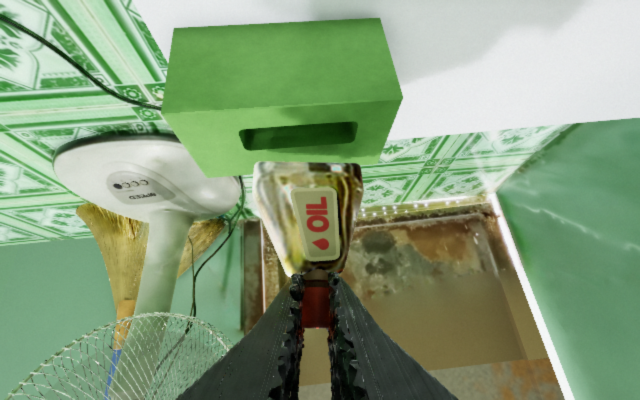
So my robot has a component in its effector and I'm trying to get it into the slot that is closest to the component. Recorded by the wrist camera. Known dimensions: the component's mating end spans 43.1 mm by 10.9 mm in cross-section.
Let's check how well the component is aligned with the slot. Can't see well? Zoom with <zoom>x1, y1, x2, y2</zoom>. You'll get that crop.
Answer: <zoom>150, 80, 470, 400</zoom>
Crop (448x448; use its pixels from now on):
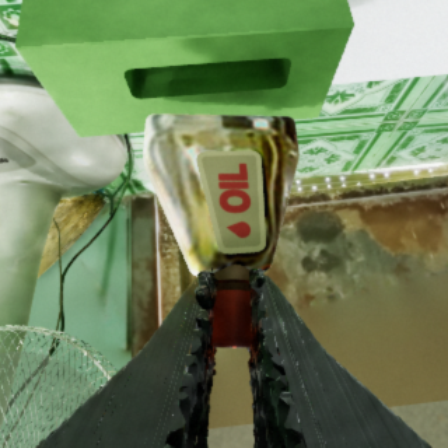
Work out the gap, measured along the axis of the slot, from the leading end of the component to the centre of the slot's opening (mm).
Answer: 11.2 mm
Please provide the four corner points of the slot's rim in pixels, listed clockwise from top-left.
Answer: (121, 69), (292, 57), (286, 87), (133, 99)
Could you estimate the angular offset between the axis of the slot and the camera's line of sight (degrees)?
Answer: 53.3°
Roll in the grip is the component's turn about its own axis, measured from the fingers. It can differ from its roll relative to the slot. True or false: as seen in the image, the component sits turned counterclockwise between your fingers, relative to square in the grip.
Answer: False
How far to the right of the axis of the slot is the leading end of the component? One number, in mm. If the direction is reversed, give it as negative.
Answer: 2.1
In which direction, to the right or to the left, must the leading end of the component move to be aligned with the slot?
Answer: Left
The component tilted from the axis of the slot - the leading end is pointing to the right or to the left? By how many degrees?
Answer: Right, 0.8°
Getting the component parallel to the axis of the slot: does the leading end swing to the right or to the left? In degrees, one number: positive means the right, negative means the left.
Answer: -0.8
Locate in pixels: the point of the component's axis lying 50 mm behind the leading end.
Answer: (236, 301)
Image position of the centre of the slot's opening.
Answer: (209, 79)
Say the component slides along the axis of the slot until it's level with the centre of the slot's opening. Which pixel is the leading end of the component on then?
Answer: (217, 90)
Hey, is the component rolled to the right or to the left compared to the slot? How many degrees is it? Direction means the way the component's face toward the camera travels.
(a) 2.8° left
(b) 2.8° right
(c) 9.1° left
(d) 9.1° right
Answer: d
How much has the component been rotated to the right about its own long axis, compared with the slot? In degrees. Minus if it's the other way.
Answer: 9.1
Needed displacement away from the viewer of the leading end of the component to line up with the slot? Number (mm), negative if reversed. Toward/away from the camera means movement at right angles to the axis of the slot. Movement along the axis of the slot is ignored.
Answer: -5.6
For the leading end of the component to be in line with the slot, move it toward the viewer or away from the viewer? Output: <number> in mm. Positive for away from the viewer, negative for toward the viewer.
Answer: -5.6
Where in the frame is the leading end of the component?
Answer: (220, 121)
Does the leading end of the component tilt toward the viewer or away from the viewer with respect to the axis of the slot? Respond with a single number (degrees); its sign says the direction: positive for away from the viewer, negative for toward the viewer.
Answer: 0.6
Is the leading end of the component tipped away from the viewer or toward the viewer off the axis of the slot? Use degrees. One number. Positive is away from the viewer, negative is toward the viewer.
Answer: 0.6
